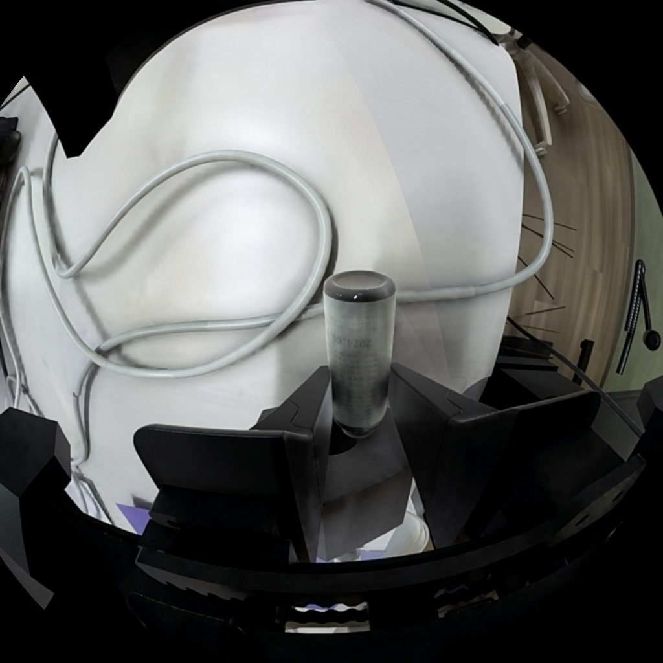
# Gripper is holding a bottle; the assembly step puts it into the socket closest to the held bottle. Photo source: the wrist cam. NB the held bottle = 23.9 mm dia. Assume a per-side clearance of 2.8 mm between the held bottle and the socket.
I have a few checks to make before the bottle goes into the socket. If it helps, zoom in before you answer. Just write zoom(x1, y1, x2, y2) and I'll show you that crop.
zoom(180, 240, 440, 500)
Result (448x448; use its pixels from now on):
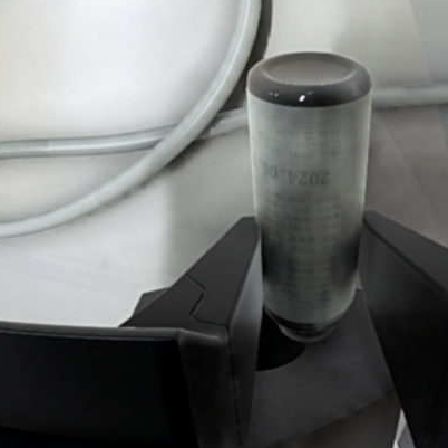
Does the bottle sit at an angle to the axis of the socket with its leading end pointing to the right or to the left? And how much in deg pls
Right, 0.9 degrees
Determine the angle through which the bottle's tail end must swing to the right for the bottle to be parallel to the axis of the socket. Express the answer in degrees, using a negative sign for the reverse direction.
0.9
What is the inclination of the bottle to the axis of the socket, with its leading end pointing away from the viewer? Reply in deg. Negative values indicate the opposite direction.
15.2
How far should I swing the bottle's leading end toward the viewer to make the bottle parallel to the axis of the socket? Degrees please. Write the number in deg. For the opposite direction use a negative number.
15.2
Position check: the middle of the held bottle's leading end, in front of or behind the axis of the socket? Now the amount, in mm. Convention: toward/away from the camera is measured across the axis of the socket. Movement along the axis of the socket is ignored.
Behind, 4.5 mm
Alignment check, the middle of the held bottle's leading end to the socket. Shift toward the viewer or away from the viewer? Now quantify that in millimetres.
Toward, 4.5 mm
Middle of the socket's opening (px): (254, 335)
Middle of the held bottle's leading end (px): (307, 318)
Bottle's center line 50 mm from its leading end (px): (309, 159)
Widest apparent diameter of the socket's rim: 111 px
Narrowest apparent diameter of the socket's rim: 65 px
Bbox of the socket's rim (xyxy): [198, 305, 309, 371]
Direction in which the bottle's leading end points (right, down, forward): [0.05, 0.86, 0.51]
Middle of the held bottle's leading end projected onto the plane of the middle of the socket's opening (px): (306, 325)
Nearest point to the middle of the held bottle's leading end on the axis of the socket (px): (253, 328)
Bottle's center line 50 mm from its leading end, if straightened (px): (309, 137)
